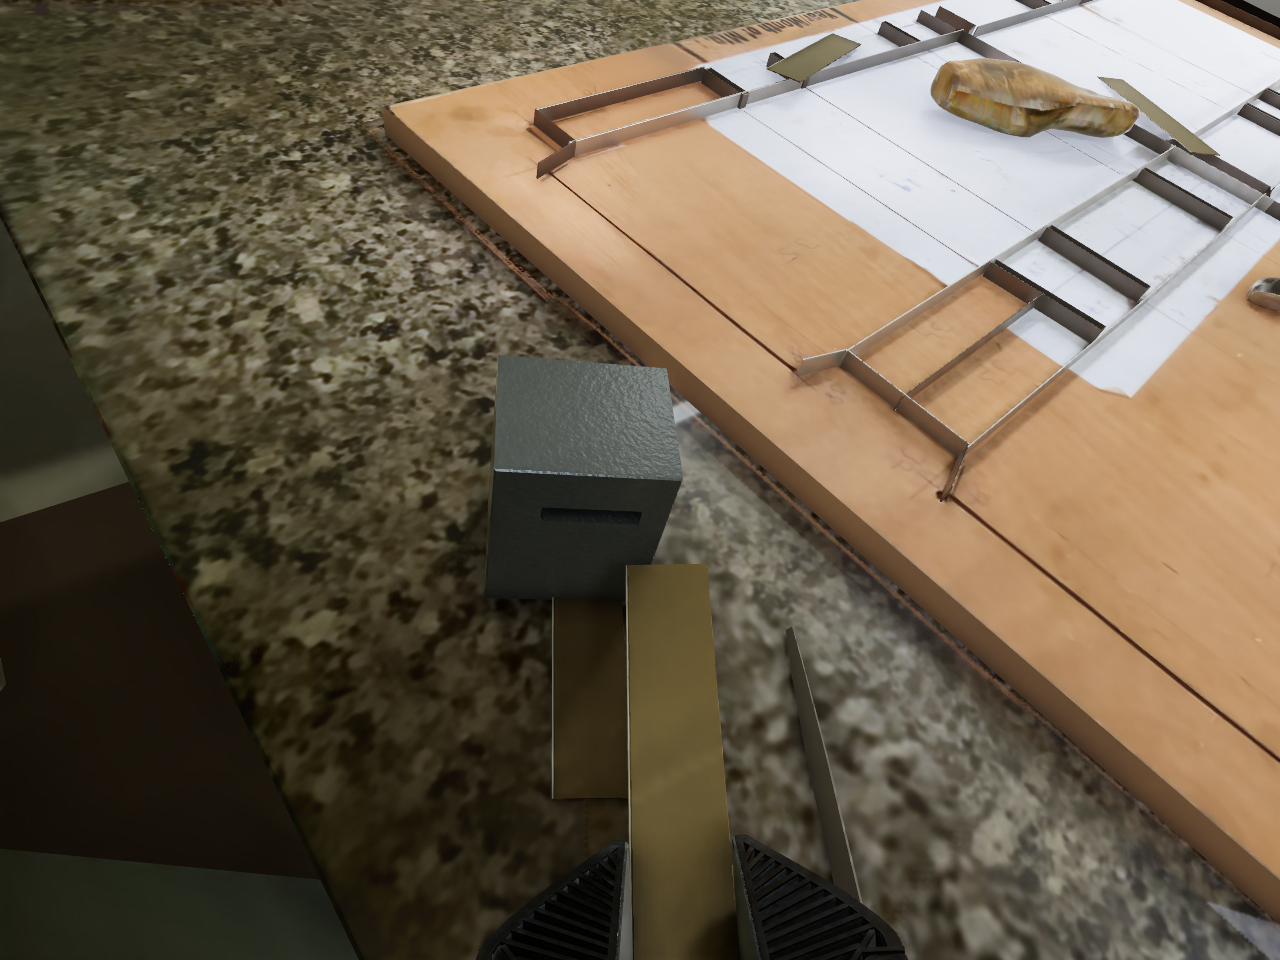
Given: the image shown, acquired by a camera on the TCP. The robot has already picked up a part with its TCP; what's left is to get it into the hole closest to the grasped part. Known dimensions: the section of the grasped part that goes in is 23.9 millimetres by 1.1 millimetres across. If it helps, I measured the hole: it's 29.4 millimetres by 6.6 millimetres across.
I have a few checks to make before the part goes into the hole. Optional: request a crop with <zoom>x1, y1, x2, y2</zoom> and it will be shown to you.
<zoom>510, 430, 930, 850</zoom>
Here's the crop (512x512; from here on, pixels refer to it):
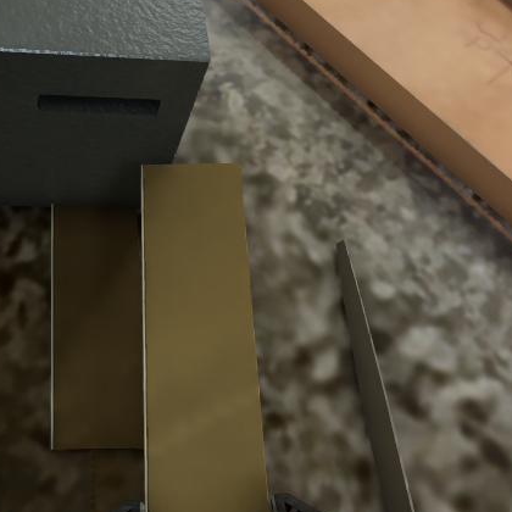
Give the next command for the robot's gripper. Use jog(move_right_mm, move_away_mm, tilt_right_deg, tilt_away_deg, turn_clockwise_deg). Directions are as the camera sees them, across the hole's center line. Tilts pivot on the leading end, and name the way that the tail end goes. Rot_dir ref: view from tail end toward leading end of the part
jog(-20.5, -9.5, 4, 0, 11)
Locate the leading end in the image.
(190, 164)
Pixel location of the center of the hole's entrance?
(99, 105)
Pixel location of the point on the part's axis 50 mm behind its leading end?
(200, 370)
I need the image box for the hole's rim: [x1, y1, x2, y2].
[37, 94, 160, 115]
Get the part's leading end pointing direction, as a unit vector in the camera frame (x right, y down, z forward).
[-0.02, -0.79, 0.61]
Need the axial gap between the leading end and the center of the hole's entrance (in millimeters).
13.1 mm
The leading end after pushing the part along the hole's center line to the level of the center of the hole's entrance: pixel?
(184, 119)
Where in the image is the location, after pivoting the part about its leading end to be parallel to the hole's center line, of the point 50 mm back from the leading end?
(215, 369)
